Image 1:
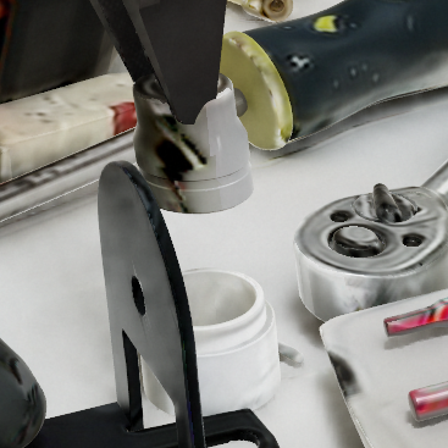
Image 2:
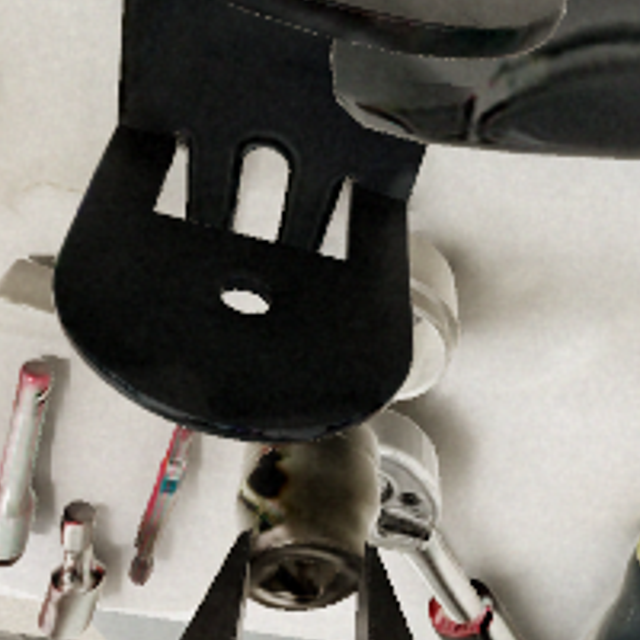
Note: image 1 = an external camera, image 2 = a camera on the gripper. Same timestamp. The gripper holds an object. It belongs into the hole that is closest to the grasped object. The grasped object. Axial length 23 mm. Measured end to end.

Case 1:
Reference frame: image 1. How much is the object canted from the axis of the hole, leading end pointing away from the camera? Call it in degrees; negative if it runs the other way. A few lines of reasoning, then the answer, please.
If it were straight, the object would be seen about 63° from end-on
It's seen about 63° from end-on
Its tail end leans 63 - 63 = 0°
Answer: 0
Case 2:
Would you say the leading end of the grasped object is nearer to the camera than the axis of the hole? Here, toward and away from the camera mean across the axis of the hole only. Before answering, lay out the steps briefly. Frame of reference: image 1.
Image 1: leading end at (198, 192), hole at (202, 297)
Image 2: leading end at (311, 452), hole at (383, 353)
Let g be the gap along the axis, d the offset away from image 1's camera, and s the offset to the right in image 1
s ≈ 0.4 mm
In image 1 it looks 19.3 mm out along the axis: 0.87 g + 0.49 d = 19.3
In image 2 it looks -10.2 mm across the axis (right is positive): 0.83 d - 0.56 s = -10.2
Solving: g = 29.0 mm, d = -12.0 mm
Answer: Yes
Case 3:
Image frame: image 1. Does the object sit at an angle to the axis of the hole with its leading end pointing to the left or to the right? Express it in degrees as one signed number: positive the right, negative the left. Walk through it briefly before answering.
Leading end at (198, 192)
10 mm back along its center line: (193, 144)
If it were straight, that would be at (194, 144)
The difference has a component of 0.9 px to the left
At about 5.48 px/mm, that's 0.9 / 5.48 = 0.2 mm
Its tail end leans asin(0.2 / 10) = 1° that way, so its leading end points to the right
Answer: 1
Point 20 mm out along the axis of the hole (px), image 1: (196, 206)
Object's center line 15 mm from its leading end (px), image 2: (304, 536)
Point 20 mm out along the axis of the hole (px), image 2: (382, 438)
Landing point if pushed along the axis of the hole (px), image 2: (323, 323)
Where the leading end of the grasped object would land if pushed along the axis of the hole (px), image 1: (206, 329)
